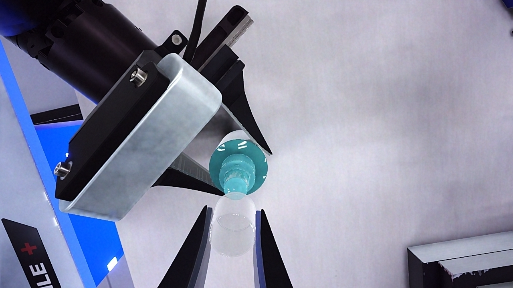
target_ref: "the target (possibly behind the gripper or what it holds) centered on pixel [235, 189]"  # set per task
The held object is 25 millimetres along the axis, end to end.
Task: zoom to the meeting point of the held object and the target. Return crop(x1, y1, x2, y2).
crop(190, 160, 300, 270)
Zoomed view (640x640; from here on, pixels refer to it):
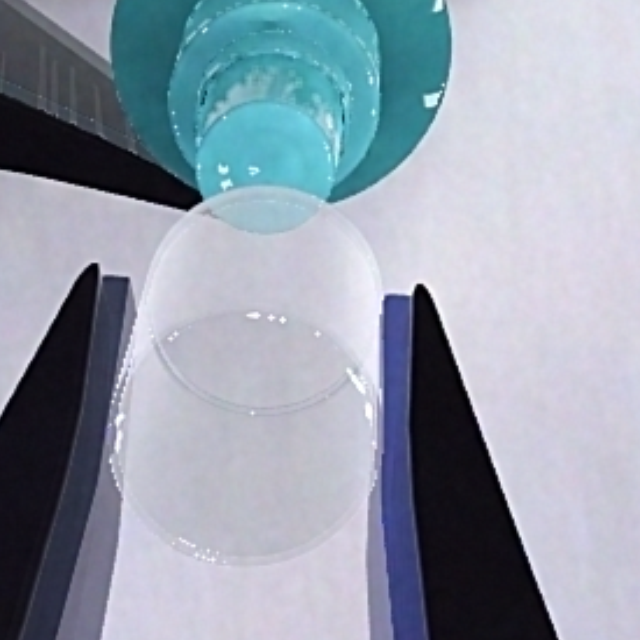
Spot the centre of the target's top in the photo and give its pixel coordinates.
(265, 170)
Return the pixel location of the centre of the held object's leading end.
(264, 300)
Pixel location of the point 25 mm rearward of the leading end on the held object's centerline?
(245, 441)
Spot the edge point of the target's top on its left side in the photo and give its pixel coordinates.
(194, 160)
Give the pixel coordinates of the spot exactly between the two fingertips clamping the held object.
(259, 306)
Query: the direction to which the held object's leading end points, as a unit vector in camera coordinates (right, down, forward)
[-0.03, -0.12, 0.99]
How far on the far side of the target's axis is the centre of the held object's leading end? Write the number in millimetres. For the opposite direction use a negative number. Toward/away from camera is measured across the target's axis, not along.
+2.5
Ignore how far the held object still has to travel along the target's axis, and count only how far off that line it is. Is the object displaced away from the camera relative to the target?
Yes
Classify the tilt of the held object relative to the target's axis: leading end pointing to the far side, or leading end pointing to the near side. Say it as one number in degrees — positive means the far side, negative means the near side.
+3
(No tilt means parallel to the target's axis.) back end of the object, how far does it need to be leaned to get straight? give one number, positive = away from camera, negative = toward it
+3°
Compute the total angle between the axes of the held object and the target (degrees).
3°
